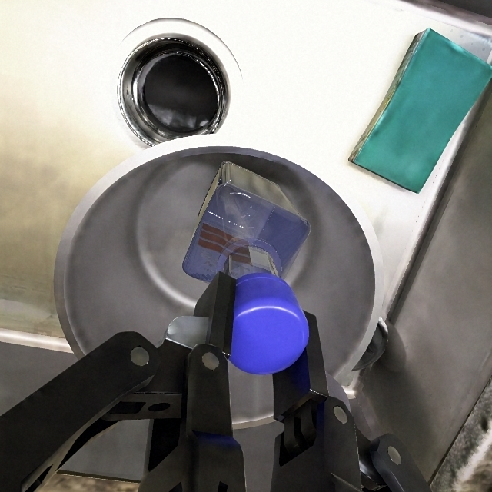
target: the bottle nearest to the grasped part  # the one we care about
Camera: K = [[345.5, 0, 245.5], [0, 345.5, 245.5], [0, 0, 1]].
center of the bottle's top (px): (252, 289)
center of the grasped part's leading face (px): (257, 308)
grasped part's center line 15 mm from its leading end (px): (263, 329)
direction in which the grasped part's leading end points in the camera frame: [-0.11, -0.32, 0.94]
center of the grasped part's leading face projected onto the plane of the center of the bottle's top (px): (255, 295)
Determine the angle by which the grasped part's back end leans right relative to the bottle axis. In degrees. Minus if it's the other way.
4
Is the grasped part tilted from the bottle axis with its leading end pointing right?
no
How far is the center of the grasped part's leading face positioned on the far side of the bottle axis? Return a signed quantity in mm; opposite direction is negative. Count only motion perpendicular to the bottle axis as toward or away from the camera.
2.7
